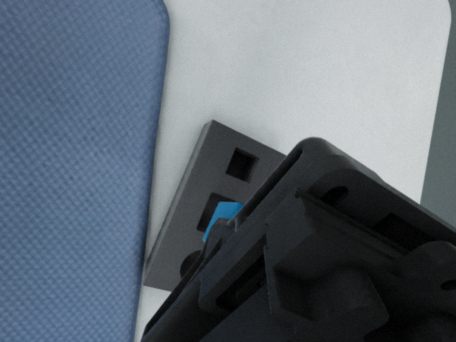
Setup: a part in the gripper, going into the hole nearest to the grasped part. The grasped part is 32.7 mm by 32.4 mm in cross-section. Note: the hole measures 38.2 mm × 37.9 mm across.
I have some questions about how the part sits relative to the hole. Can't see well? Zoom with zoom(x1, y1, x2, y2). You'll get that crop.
zoom(180, 170, 280, 270)
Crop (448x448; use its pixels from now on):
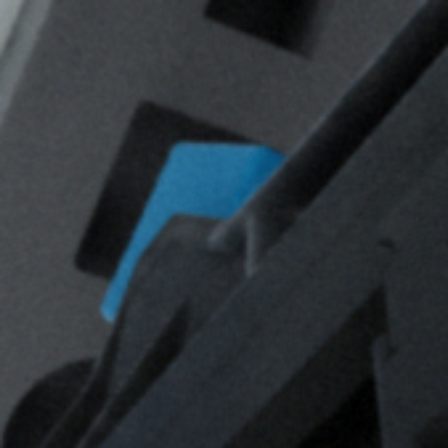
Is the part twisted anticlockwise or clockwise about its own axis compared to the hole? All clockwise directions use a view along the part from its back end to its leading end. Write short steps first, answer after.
Across its leading end, its midline runs from (180, 352) to (254, 177)
Matched to the hole, that would run from (189, 355) to (246, 174)
So it's rolled about 6° clockwise
Final answer: Clockwise
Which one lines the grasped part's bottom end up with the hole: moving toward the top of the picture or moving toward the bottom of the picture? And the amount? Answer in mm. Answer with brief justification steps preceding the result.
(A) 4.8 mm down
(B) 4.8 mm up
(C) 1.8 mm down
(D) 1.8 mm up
Leading end at (218, 262), hole at (187, 211)
Gap along the axis ≈ 38.5 mm
Pushed straight in, it lands at (165, 204)
Its miss has a component of 8.4 px toward the top of the picture
Scale that way ≈ 4.62 px/mm
Offset = 8.4 / 4.62 = 1.8 mm
Final answer: C
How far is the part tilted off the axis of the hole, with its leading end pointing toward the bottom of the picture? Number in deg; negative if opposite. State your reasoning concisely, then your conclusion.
Leading end at (218, 262)
10 mm back along its center line: (238, 269)
If it were straight, that would be at (236, 282)
The difference has a component of 12.1 px toward the top of the picture
At about 5.87 px/mm, that's 12.1 / 5.87 = 2.1 mm
Its back end leans asin(2.1 / 10) = 12° that way, so its leading end points toward the bottom of the picture
Final answer: 12
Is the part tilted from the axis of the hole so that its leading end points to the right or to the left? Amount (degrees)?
3° left
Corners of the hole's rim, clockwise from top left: (140, 97), (297, 157), (232, 319), (70, 267)
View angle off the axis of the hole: 22°
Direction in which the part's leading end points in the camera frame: [-0.33, 0.13, 0.93]
